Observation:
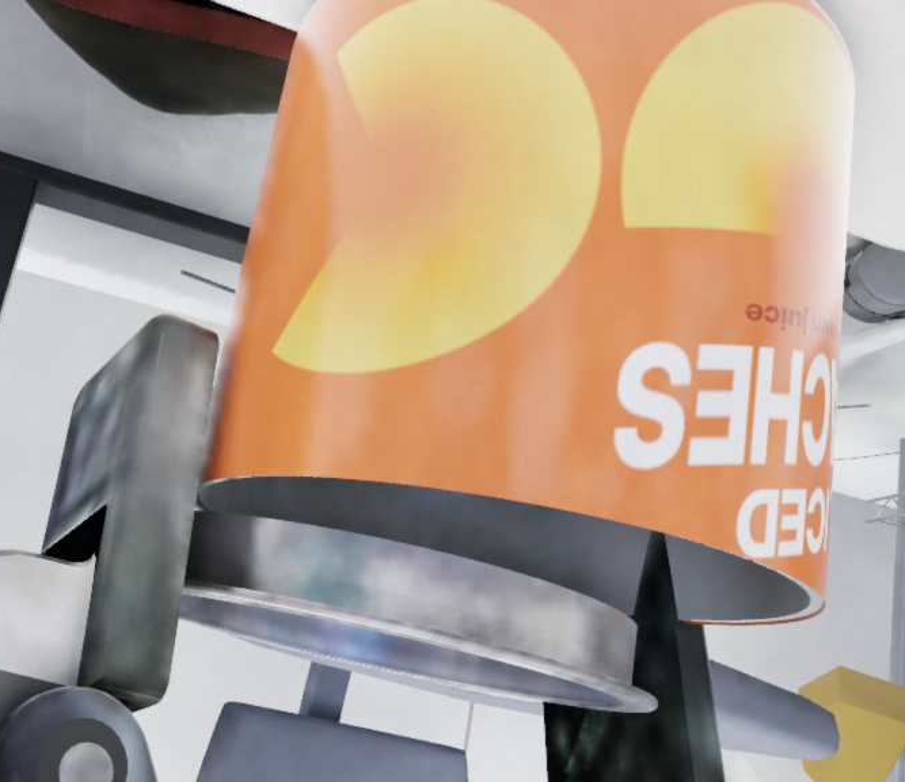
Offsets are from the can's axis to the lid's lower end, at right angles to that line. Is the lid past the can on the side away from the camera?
Yes

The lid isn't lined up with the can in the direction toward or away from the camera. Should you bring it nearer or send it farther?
Nearer

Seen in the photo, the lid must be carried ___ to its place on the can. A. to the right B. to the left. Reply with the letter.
A
